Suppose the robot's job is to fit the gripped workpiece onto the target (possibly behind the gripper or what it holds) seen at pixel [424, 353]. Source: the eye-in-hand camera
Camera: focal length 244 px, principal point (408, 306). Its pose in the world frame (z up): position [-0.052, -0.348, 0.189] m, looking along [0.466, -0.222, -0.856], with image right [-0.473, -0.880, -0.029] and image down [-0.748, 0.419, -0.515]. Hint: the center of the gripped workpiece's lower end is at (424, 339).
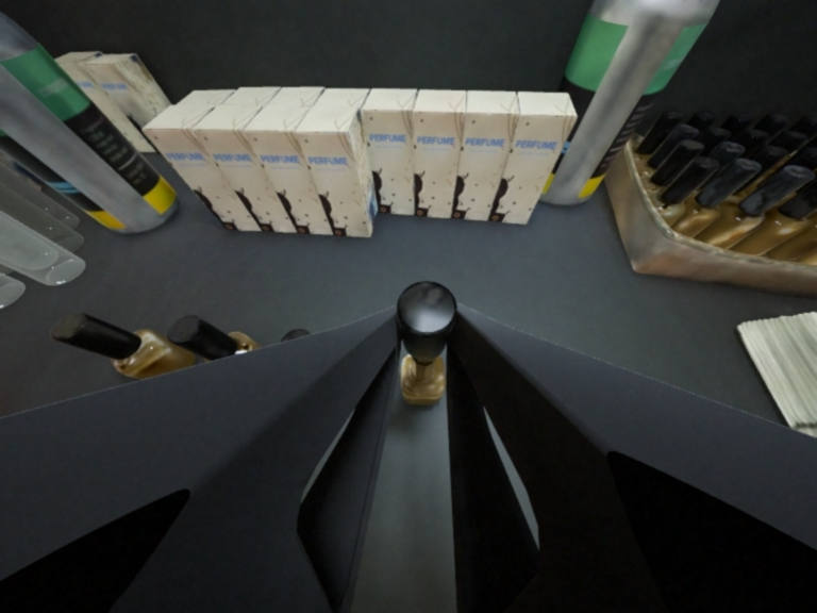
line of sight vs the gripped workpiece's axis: 16°
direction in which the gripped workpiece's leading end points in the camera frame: [0.04, 0.41, 0.91]
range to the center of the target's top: 11.3 cm
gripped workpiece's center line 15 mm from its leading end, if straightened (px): (425, 320)
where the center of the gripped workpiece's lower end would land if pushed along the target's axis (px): (423, 360)

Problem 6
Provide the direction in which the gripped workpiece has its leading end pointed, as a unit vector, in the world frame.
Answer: [0.10, -0.07, -0.99]

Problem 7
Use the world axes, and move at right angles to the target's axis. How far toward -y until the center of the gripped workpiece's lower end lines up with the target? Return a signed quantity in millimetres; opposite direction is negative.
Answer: 2

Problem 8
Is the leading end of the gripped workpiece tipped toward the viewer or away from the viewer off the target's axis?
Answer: away

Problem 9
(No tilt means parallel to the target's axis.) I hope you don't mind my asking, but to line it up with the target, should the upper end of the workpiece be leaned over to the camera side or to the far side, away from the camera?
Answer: Far side

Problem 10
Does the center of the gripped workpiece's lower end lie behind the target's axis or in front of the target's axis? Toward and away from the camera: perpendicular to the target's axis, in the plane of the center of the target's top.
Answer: in front

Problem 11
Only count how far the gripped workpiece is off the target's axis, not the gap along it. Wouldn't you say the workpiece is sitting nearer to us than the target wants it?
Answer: Yes
